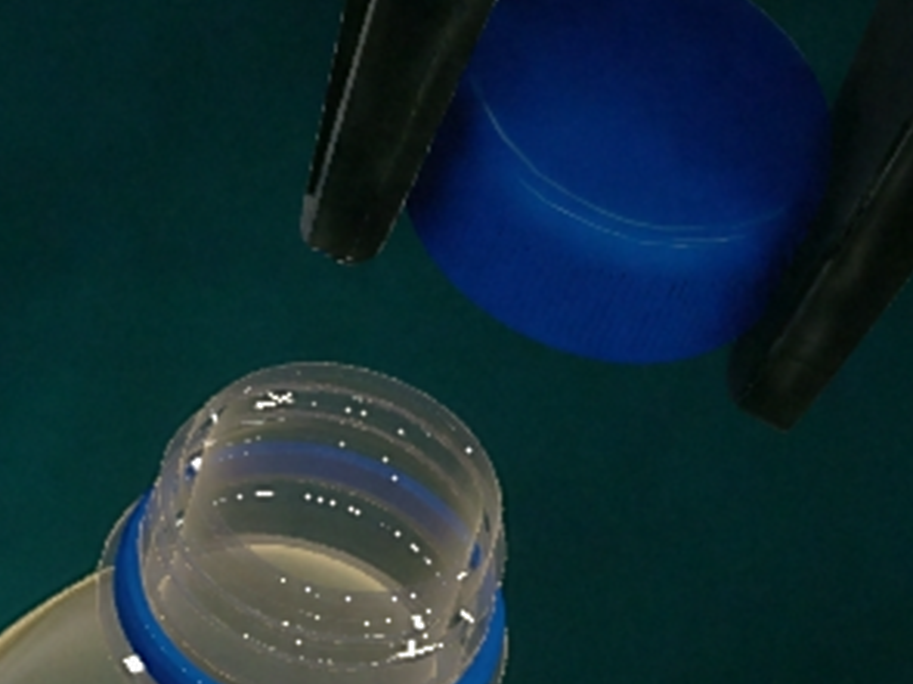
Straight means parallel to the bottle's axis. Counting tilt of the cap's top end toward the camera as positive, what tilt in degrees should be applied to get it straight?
-4°
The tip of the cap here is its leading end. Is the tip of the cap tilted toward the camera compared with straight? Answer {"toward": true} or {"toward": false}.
{"toward": false}
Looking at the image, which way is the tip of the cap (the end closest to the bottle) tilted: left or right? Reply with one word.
left
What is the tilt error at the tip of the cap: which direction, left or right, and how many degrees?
Left, 5°
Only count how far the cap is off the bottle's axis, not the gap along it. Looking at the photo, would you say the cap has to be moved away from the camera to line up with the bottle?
No
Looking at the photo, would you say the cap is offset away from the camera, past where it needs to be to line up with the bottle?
Yes
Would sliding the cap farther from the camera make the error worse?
Yes
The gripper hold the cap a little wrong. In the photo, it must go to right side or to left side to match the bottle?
Left side
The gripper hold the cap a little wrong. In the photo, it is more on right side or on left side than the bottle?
Right side
